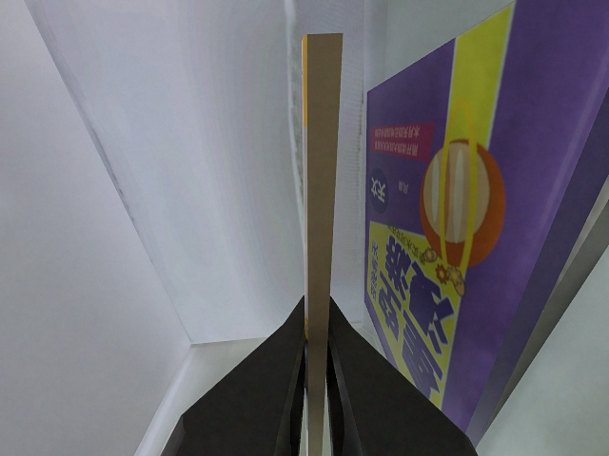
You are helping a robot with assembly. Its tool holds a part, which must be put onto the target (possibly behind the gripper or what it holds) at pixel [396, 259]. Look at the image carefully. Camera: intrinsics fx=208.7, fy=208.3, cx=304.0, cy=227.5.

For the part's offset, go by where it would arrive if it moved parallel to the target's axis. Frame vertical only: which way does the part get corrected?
Toward the top

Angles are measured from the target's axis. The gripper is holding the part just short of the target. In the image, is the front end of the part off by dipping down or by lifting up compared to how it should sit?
down

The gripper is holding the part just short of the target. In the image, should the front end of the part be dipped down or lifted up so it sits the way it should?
up

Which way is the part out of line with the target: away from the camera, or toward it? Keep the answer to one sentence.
It is out of line away from the camera.

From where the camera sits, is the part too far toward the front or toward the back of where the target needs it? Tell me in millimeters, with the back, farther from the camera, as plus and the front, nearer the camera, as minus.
+12.5 mm

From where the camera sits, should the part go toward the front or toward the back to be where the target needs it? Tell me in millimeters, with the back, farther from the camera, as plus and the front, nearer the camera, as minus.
-12.5 mm
